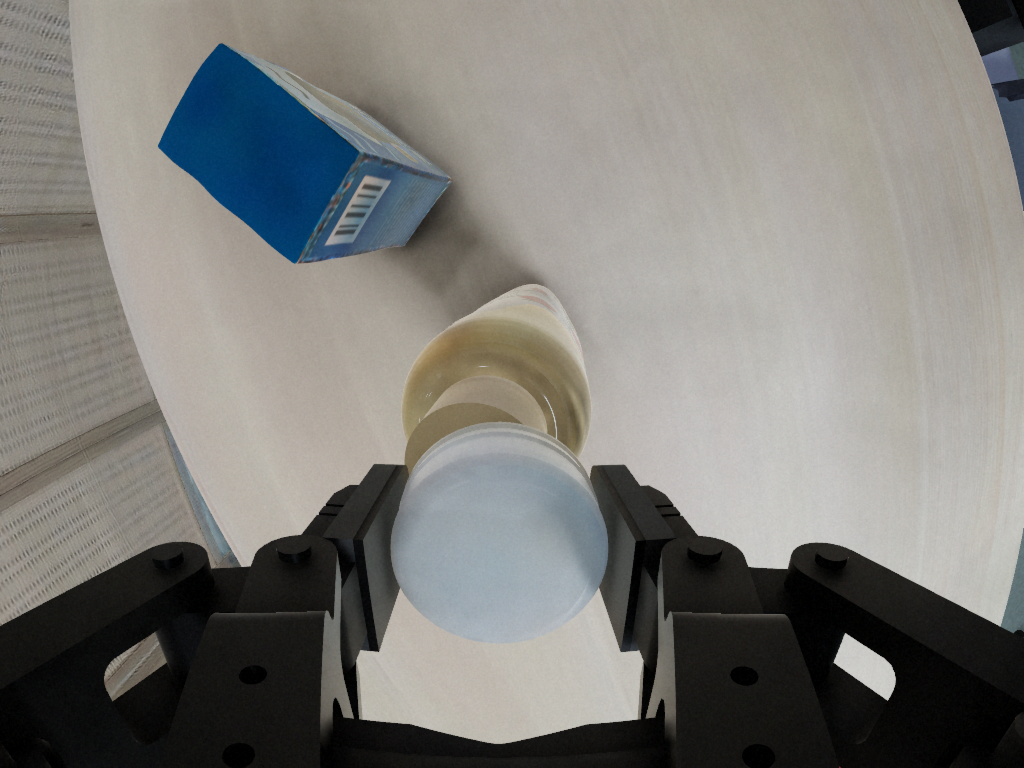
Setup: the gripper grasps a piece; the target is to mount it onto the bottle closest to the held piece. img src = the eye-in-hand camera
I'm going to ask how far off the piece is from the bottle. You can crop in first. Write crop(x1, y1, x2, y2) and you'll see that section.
crop(340, 350, 670, 680)
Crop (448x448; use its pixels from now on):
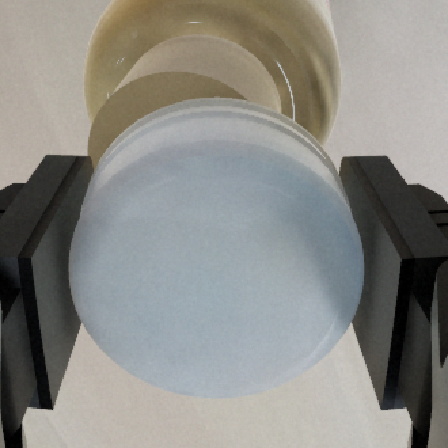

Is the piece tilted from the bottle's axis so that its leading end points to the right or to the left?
left

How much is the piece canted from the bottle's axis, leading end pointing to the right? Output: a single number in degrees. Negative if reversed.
-5

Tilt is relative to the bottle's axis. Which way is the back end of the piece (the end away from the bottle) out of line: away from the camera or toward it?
Toward it

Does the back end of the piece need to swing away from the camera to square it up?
Yes

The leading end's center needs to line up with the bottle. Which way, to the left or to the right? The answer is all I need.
left

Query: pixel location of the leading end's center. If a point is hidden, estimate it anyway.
(215, 223)

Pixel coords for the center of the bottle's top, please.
(180, 163)

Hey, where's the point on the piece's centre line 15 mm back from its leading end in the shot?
(216, 270)

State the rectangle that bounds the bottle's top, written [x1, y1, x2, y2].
[87, 71, 277, 245]

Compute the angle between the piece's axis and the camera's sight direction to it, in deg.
26 degrees

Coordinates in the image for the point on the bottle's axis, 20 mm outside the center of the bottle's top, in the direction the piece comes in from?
(159, 217)

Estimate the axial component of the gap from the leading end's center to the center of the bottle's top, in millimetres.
18 mm

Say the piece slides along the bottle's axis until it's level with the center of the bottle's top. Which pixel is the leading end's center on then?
(227, 172)
